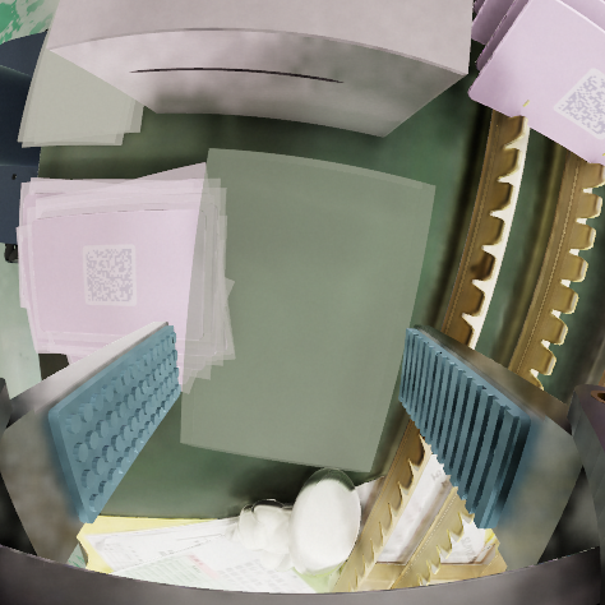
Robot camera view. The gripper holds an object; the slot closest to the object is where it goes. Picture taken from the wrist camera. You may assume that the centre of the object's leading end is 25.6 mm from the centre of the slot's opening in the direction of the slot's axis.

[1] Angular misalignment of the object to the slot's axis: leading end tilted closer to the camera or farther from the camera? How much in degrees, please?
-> 5° farther
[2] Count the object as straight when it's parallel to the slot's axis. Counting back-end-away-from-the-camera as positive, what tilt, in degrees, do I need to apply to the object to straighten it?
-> 5 degrees
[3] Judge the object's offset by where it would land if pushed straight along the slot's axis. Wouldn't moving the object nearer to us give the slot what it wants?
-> No
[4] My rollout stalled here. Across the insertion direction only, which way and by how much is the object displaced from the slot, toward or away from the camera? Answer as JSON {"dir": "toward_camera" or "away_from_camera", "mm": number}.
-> {"dir": "toward_camera", "mm": 6}
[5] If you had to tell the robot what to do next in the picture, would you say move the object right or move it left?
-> I'd say move it left.
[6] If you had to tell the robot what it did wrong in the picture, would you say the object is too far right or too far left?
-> I'd say it's too far right.
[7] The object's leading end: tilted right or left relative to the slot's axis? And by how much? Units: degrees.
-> 1° right
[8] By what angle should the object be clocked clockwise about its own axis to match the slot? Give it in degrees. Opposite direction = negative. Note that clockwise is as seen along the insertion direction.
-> 2
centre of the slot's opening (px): (231, 69)
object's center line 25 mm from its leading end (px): (309, 248)
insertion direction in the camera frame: [0.15, -0.90, -0.41]
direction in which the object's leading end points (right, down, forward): [0.15, -0.93, -0.33]
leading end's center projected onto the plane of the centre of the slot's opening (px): (337, 77)
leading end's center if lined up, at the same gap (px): (218, 150)
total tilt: 5°
